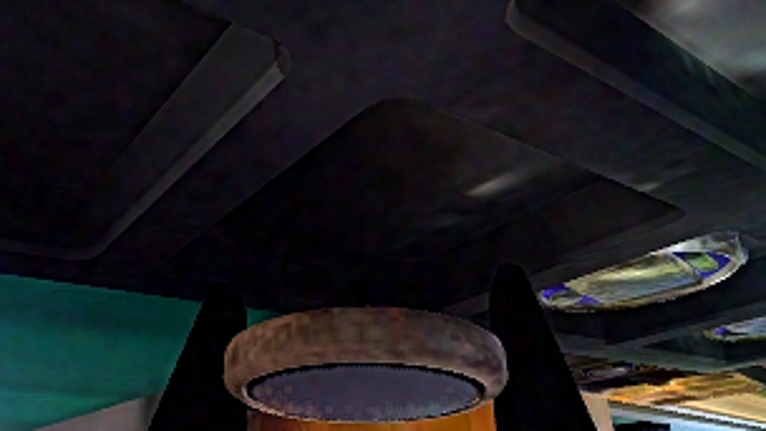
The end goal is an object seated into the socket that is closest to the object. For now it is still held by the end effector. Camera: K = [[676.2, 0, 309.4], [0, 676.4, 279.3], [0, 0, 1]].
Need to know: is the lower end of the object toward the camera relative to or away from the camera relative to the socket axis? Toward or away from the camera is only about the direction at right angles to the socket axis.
Away

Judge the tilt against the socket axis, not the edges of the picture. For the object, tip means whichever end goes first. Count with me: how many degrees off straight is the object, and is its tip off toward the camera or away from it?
5 degrees, away from the camera.

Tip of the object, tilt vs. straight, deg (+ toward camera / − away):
-5°

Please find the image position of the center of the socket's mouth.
[412, 244]

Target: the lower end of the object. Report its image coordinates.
[362, 348]

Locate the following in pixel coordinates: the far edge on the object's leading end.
[370, 382]

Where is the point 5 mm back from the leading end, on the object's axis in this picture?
[363, 377]

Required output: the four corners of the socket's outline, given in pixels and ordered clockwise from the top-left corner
[153, 272], [391, 90], [693, 214], [421, 315]

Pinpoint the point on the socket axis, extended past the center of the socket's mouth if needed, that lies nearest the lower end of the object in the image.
[423, 337]
